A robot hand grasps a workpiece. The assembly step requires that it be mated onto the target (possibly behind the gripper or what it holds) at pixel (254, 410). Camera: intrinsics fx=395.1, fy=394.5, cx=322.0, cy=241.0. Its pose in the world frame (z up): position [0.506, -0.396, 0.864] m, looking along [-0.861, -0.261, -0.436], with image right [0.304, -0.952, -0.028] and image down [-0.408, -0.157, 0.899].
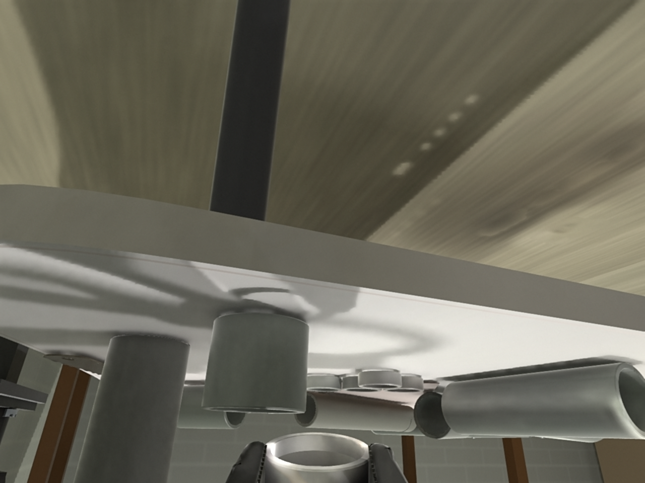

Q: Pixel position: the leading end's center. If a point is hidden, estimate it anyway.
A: x=317, y=448

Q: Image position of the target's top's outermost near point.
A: x=250, y=408

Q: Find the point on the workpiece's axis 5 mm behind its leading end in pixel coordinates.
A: x=316, y=471

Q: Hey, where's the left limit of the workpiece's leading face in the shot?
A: x=262, y=448

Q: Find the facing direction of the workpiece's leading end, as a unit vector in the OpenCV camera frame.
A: [0.03, -0.98, 0.18]

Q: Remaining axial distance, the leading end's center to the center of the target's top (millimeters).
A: 8 mm

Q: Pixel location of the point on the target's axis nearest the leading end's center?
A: x=250, y=446

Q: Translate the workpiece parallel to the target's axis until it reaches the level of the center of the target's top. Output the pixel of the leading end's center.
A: x=318, y=412

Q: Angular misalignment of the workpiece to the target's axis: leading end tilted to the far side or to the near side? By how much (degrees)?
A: 16° to the near side

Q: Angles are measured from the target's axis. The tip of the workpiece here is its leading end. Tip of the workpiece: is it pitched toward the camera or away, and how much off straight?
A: Toward, 16°

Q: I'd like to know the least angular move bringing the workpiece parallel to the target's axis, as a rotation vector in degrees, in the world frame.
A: [-5, 15, 0]

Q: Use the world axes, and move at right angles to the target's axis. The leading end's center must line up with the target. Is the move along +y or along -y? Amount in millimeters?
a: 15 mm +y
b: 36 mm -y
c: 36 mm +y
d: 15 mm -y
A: a

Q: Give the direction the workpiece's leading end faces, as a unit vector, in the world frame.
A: [0.26, 0.08, -0.96]

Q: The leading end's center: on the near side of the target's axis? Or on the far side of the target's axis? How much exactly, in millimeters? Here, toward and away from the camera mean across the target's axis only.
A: Hard to tell from this view: somewhere between 12 mm to the near side and 1 mm to the far side. I'd look again from closer, or from another side.
